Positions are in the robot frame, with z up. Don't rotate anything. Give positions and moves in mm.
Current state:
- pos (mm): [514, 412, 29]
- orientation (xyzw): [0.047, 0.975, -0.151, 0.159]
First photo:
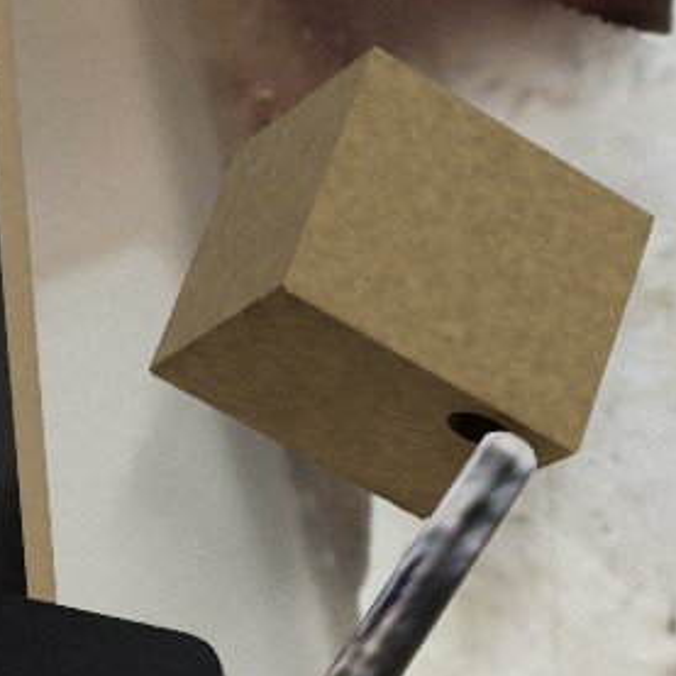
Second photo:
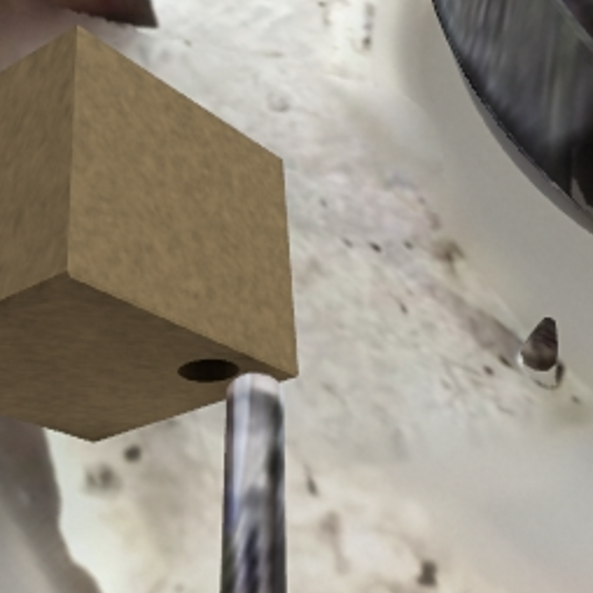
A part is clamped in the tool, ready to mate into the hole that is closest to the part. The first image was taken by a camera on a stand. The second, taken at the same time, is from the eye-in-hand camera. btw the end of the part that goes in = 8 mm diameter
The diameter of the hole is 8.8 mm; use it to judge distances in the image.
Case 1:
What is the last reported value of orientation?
[0.047, 0.975, -0.151, 0.159]
